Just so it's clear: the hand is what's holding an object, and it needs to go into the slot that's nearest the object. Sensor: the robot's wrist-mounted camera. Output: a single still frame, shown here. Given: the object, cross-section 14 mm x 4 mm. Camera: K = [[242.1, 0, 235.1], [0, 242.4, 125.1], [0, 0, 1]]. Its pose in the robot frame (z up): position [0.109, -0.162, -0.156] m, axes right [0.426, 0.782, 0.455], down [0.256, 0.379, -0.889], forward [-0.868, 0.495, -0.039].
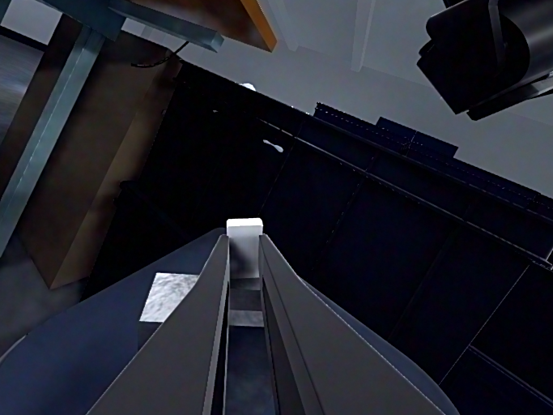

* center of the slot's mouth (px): [244, 299]
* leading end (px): [244, 273]
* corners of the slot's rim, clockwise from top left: [220, 288], [266, 290], [269, 311], [219, 309]
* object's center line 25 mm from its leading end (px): [244, 227]
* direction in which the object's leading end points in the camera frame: [0.02, 0.94, 0.34]
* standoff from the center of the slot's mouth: 3 mm
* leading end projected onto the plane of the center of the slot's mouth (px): [244, 278]
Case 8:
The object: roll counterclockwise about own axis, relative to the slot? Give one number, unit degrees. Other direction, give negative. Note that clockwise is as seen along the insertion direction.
1
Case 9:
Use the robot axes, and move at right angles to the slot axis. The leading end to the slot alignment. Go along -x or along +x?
+x
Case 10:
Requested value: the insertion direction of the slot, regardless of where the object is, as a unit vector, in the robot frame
[0.00, 0.43, -0.90]
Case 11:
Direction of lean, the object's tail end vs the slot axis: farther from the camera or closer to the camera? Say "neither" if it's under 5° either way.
closer
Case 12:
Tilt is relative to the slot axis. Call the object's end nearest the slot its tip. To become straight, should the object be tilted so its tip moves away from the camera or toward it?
It should be tilted so its tip moves toward the camera.
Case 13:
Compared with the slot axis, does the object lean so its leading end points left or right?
right
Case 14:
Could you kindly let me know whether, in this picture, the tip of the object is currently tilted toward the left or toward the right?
The tip is tilted toward the right.
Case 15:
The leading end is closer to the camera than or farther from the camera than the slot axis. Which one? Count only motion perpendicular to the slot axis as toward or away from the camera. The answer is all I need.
farther
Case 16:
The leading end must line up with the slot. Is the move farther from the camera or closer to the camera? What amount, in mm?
closer, 10 mm
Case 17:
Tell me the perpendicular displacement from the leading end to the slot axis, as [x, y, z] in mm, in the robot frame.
[8.6, -4.0, -1.9]
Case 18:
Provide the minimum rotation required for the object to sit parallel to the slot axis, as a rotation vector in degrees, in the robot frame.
[-7, -2, -1]
